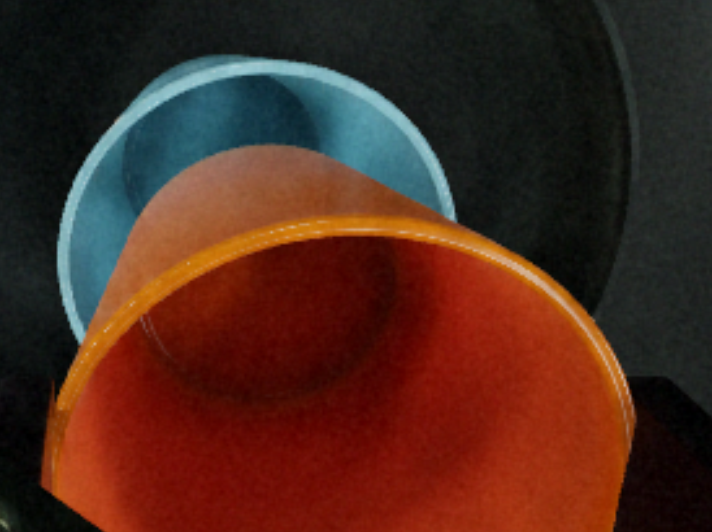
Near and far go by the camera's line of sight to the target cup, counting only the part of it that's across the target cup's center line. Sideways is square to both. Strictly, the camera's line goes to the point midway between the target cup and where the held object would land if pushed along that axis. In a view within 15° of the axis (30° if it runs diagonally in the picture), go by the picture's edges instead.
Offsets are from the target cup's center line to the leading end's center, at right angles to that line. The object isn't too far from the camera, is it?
Yes, it is.
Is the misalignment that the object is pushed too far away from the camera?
Yes
